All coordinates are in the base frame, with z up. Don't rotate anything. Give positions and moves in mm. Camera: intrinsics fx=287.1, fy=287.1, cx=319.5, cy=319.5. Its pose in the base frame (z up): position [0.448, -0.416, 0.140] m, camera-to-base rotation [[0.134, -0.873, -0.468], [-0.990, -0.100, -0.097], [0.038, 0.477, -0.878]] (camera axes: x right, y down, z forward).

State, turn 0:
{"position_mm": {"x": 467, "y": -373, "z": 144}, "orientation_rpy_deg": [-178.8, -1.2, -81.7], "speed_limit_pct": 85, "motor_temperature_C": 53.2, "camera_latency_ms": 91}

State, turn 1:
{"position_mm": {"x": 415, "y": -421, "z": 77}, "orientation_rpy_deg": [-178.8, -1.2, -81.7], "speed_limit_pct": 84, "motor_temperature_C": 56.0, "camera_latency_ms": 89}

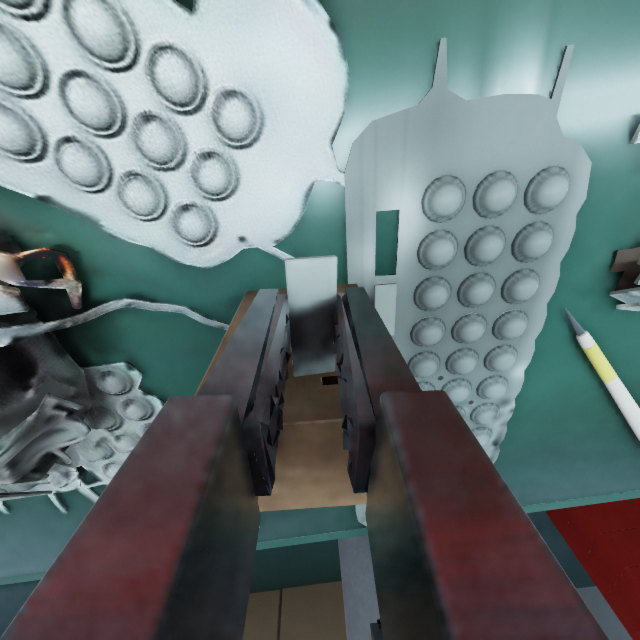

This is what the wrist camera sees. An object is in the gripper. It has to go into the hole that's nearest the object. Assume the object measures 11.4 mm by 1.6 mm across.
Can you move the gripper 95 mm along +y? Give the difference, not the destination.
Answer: {"x": 0, "y": 95, "z": 0}

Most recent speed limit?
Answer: 84%
